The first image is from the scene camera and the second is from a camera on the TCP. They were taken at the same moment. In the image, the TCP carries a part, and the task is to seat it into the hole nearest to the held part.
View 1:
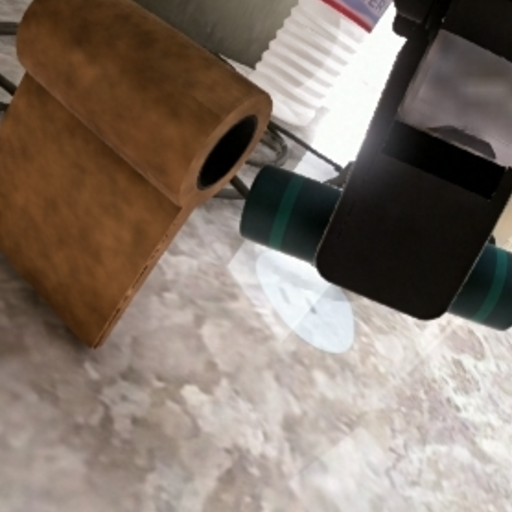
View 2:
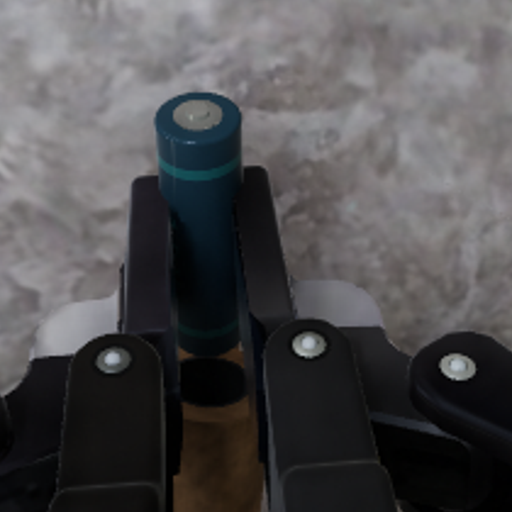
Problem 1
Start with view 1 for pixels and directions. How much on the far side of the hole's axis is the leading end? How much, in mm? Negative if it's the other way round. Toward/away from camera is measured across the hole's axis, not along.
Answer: 2

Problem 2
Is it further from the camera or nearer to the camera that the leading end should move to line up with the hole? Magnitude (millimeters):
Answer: 2 mm nearer

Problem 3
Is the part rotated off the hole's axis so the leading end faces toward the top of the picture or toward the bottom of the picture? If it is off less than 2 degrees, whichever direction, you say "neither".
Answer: Down

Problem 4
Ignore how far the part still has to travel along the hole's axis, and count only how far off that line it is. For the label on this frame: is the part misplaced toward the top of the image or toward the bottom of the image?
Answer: Bottom

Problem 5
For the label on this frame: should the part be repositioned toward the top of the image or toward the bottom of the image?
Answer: Top

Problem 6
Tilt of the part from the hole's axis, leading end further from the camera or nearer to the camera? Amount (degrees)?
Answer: 0 degrees

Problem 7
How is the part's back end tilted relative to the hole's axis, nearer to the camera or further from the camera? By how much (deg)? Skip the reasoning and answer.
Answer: 0 degrees
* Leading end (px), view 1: (251, 199)
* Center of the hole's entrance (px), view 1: (228, 153)
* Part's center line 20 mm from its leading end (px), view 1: (362, 239)
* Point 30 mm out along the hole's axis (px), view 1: (367, 264)
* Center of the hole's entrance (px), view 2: (208, 380)
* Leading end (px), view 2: (208, 330)
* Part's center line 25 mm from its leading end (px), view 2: (203, 230)
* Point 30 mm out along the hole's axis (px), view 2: (222, 231)
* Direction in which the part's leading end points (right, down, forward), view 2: [-0.02, 0.81, 0.58]
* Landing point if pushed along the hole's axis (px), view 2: (205, 367)
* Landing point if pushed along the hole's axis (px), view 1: (217, 172)
